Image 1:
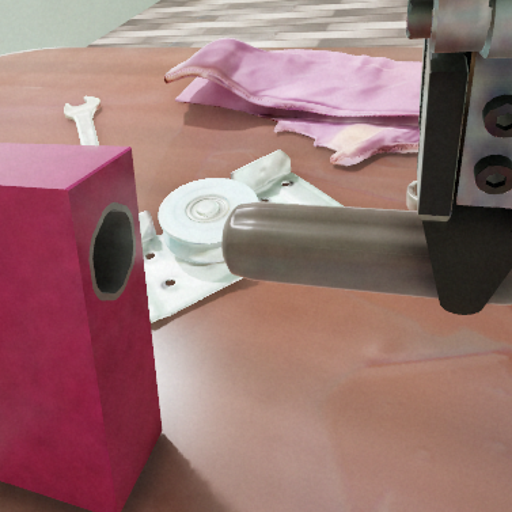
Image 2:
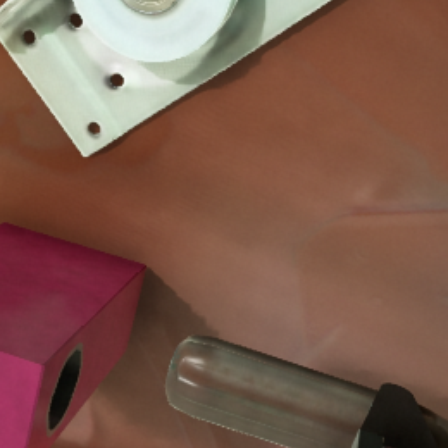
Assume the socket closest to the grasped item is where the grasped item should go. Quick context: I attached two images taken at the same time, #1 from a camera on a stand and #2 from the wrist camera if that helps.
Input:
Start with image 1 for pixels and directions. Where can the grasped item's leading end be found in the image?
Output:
x=227, y=239
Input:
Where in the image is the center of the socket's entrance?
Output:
x=114, y=251
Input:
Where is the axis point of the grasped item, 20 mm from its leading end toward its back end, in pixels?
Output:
x=305, y=245
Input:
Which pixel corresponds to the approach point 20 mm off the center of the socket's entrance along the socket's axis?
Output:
x=188, y=260
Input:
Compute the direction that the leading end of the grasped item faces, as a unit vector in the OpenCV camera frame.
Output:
[-0.92, -0.04, 0.40]
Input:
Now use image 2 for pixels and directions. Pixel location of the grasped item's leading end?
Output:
x=171, y=366
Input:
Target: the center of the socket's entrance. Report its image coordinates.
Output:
x=65, y=389
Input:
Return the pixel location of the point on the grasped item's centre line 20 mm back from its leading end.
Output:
x=247, y=390
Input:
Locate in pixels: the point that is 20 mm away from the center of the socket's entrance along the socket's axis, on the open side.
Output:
x=137, y=412
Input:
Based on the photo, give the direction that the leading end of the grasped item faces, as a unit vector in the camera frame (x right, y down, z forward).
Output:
[-0.95, -0.29, 0.14]
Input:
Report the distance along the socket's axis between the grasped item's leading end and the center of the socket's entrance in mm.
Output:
25.3 mm
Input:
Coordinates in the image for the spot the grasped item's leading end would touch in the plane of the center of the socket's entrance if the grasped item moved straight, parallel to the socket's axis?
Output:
x=78, y=336
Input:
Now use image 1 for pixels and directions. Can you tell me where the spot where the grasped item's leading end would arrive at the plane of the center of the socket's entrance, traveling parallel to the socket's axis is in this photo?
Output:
x=139, y=231
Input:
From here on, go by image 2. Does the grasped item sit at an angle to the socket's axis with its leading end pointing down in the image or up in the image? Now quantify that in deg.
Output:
Up, 1°
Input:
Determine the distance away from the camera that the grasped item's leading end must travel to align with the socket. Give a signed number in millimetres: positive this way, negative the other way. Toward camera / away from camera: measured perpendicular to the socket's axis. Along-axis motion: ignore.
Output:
5.6
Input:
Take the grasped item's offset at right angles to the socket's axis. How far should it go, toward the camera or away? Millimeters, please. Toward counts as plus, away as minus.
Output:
-5.6 mm
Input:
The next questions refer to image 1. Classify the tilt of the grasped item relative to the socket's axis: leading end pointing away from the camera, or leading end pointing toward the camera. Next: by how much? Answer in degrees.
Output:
Away, 1°
